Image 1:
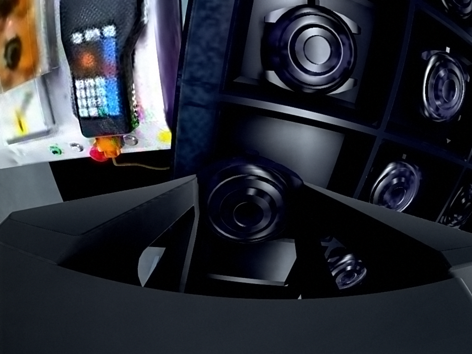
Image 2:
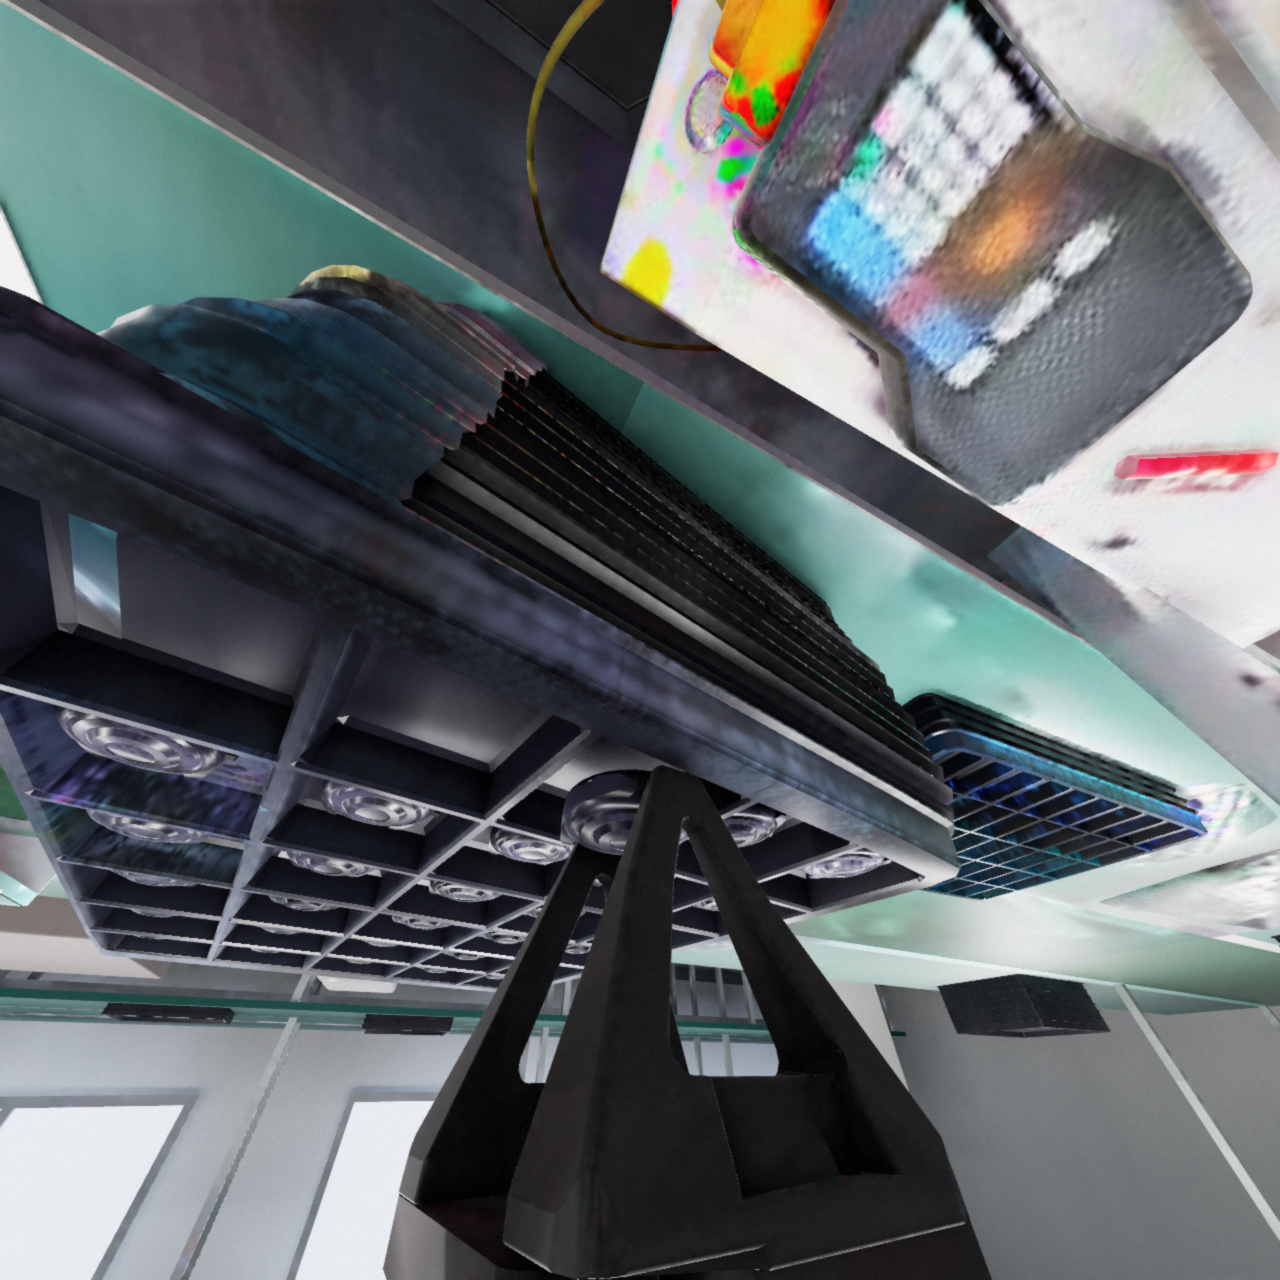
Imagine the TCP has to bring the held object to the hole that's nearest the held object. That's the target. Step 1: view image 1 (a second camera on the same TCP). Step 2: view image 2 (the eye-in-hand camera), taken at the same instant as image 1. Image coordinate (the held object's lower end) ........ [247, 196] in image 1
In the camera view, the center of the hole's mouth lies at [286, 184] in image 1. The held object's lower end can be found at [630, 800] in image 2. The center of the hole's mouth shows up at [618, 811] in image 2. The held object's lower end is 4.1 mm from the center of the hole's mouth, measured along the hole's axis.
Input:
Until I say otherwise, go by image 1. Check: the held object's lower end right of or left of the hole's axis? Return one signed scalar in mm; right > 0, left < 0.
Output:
-17.2
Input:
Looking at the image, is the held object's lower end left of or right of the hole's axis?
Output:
left
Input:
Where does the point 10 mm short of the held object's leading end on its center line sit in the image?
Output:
[247, 210]
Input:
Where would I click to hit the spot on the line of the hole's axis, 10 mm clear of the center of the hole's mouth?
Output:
[289, 196]
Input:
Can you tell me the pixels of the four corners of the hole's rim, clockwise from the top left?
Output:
[218, 101], [376, 136], [330, 242], [201, 226]
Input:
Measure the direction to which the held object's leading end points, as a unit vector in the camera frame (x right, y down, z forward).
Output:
[0.04, -0.47, 0.88]
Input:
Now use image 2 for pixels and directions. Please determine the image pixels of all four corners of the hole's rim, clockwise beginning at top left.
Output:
[494, 822], [602, 736], [751, 800], [628, 860]
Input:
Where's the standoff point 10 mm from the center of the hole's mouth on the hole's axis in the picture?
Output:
[617, 841]
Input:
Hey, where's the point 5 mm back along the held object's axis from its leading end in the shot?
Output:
[630, 816]
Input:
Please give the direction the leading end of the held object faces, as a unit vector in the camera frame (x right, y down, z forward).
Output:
[-0.01, -0.67, 0.74]
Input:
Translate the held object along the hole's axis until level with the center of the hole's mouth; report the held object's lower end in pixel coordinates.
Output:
[630, 788]
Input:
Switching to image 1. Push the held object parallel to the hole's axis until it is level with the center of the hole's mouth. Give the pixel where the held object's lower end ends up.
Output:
[247, 191]
